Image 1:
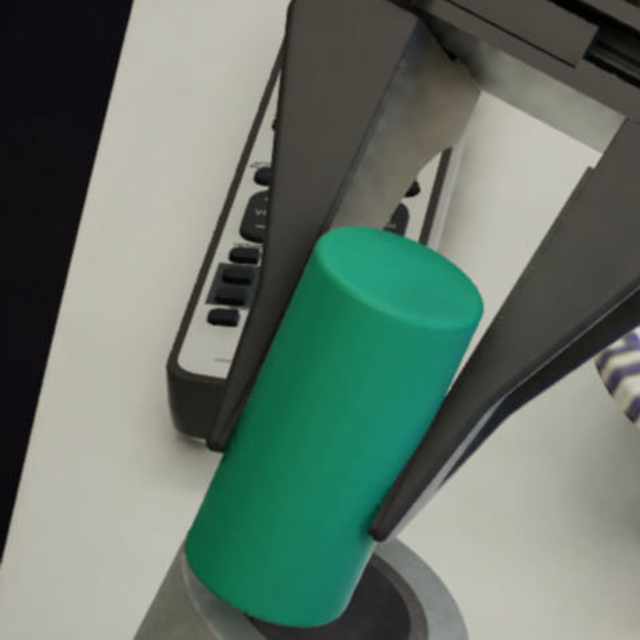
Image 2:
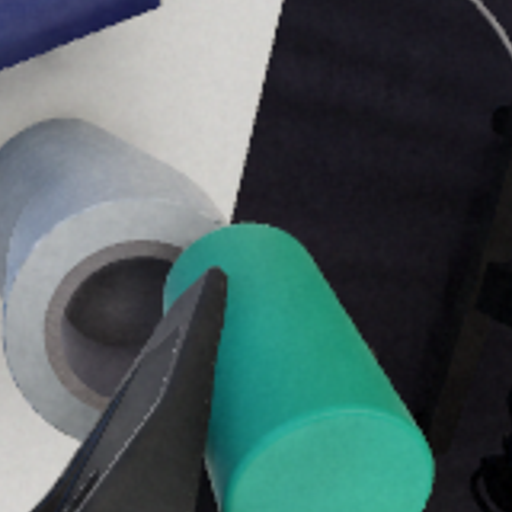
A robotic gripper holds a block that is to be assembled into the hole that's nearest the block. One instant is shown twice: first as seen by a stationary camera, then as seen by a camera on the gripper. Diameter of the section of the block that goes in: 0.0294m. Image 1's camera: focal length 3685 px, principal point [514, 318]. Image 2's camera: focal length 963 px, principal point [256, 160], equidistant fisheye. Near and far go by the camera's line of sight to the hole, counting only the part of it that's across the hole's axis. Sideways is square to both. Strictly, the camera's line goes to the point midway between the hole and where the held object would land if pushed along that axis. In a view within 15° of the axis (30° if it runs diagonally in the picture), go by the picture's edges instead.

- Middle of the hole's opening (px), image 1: [328, 599]
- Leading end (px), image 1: [264, 576]
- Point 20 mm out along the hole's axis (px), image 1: [374, 516]
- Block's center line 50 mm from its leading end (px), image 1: [375, 330]
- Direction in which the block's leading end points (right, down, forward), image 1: [-0.38, 0.82, 0.42]
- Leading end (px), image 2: [240, 293]
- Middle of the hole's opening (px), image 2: [139, 331]
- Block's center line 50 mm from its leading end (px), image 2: [313, 450]
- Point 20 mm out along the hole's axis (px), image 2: [151, 372]
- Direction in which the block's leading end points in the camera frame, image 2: [-0.22, -0.32, 0.92]
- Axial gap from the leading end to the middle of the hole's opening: 0.0109 m
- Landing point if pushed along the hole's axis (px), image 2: [229, 275]
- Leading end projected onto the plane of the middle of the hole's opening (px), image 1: [240, 622]

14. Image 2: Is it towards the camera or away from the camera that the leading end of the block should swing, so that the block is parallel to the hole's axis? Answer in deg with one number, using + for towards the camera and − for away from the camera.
-7

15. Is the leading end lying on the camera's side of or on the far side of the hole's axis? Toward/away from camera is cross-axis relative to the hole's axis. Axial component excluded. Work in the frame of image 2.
Camera's side

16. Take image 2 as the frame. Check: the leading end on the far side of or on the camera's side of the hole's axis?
Camera's side

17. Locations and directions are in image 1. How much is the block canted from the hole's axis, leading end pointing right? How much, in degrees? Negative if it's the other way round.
3

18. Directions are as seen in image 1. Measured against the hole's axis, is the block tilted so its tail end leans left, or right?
Left

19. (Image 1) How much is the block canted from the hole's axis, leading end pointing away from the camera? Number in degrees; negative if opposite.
-7

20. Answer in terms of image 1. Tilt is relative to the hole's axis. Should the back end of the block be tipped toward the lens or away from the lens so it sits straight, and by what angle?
Toward the lens, 7°
